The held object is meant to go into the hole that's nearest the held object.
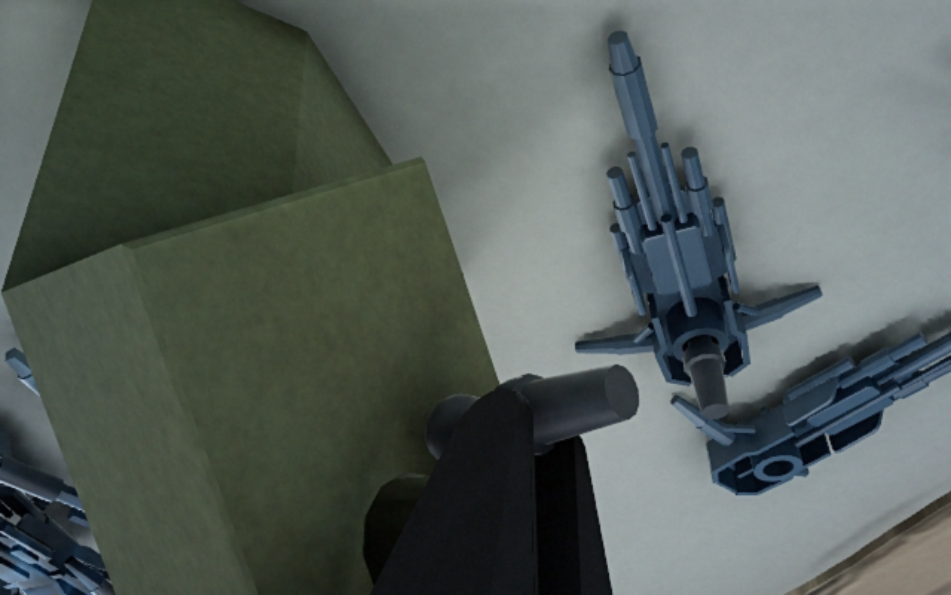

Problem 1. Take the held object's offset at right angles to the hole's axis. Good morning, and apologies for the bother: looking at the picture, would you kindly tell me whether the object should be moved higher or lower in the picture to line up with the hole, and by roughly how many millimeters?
Lower, by 9.7 mm
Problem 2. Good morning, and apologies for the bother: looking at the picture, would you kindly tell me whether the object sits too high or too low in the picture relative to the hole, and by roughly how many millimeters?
Too high, by 9.7 mm
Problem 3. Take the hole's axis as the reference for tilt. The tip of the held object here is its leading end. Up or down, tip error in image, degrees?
Down 5°
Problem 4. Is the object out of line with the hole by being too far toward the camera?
No
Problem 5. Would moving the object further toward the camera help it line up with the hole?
Yes
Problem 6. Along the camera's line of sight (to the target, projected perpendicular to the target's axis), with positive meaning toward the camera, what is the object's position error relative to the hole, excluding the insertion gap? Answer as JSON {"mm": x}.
{"mm": -1.1}
